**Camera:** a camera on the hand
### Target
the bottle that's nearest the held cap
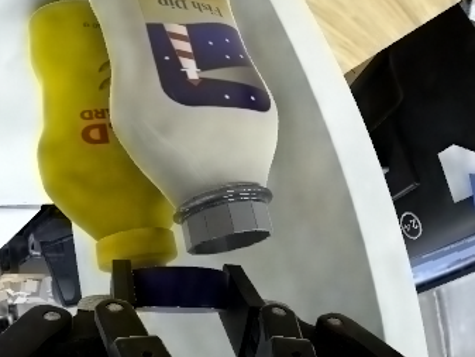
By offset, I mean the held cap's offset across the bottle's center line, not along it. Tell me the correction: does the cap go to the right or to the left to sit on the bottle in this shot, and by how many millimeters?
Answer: To the right, 22.7 millimeters
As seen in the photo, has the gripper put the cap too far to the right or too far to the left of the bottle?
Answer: It has put it too far to the left.
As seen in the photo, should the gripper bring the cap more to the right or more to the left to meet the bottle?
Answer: It should bring it more to the right.
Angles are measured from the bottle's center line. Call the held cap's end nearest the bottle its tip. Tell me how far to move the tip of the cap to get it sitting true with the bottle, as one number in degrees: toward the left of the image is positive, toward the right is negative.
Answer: 12°
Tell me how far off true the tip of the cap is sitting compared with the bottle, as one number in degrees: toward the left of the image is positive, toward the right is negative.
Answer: -12°
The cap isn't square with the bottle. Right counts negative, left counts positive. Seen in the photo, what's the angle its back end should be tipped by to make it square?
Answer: -12°
